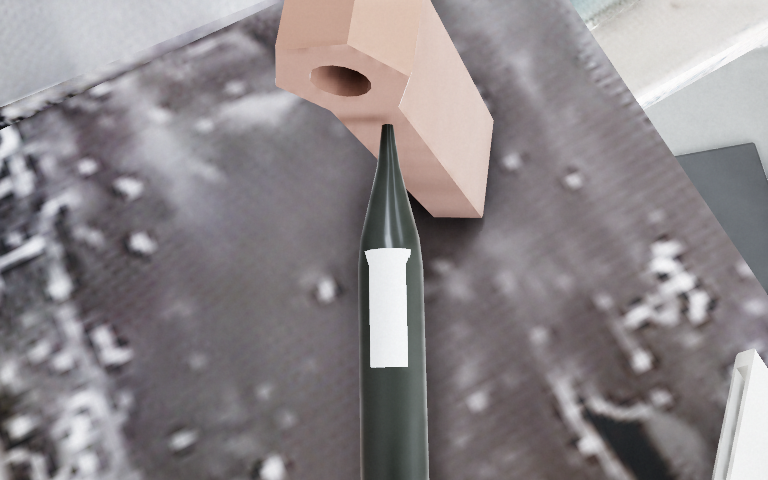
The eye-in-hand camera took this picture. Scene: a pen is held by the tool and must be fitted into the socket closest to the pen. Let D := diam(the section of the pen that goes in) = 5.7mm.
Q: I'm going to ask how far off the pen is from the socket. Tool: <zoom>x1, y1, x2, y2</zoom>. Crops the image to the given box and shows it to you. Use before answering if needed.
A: <zoom>180, 0, 490, 310</zoom>
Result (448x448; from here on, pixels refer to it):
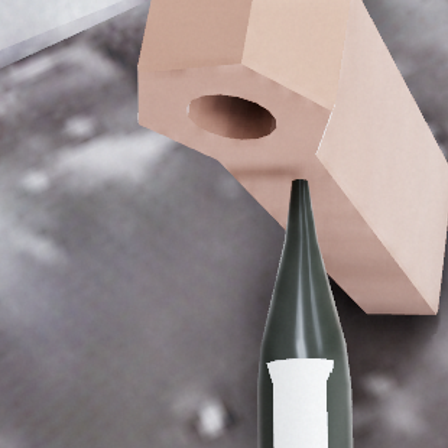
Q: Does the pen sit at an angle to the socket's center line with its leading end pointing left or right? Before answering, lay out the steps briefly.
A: Leading end at [299, 181]
20 mm back along its center line: [304, 388]
If it were straight, that would be at [269, 382]
The difference has a component of 36.4 px right
At about 10.89 px/mm, that's 36.4 / 10.89 = 3.3 mm
Its back end leans asin(3.3 / 20) = 9° that way, so its leading end points left
So: Left
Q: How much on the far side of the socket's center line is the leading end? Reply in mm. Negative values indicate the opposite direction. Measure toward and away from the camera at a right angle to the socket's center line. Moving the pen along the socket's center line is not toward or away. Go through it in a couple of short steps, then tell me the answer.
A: Leading end at [299, 181], socket at [231, 117]
Gap along the axis ≈ 1.4 mm
Pushed straight in, it lands at [301, 168]
Its miss has a component of 37.9 px away from the camera
Scale that way ≈ 4.8 px/mm
Offset = 37.9 / 4.8 = 7.9 mm
So: +7.9
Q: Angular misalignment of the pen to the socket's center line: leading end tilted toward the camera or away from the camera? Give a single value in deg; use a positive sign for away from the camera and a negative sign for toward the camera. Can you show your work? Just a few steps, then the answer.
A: If it were straight, the pen would be seen about 66° from end-on
It's seen about 71° from end-on
Its back end leans 71 - 66 = 5° away from the camera, so its leading end points toward the camera
So: -5
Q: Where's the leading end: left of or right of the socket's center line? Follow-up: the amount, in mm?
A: Right, 7.2 mm
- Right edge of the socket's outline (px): [276, 125]
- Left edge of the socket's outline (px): [186, 110]
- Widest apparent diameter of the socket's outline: 92 px
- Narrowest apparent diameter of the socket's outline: 42 px
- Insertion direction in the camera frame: [0.14, -0.95, 0.27]
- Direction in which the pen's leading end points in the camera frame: [-0.02, -0.98, 0.18]
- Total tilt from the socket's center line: 11°
